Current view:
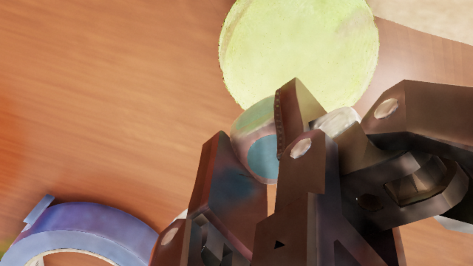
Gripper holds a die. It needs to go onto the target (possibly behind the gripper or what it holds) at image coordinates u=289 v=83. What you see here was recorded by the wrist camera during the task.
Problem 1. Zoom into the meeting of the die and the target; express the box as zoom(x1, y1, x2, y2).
zoom(160, 20, 360, 220)
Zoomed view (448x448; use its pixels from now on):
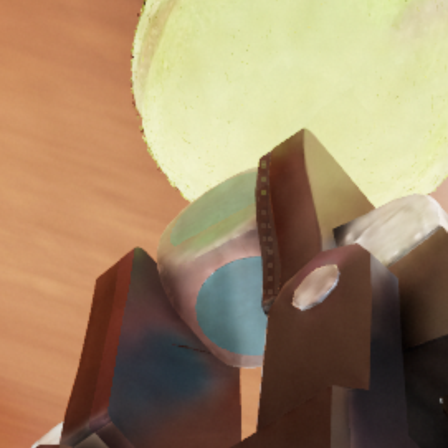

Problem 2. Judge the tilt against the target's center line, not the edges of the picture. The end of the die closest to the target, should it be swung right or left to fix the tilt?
It should be swung right.

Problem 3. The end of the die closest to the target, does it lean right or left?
It leans left.

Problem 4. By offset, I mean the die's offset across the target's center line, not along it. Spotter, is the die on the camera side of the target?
Yes

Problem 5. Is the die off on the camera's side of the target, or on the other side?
the camera's side

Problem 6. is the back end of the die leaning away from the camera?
no
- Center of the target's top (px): (290, 141)
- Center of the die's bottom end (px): (261, 228)
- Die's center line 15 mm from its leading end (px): (257, 279)
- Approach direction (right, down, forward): [0.17, -0.51, 0.84]
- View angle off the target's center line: 26°
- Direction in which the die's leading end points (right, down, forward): [0.10, -0.45, 0.89]
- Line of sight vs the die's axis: 26°

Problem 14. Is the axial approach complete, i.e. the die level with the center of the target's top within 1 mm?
No
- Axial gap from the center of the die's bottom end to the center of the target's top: 31.6 mm
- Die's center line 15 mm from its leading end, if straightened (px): (248, 287)
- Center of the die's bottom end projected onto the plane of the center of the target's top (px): (283, 130)
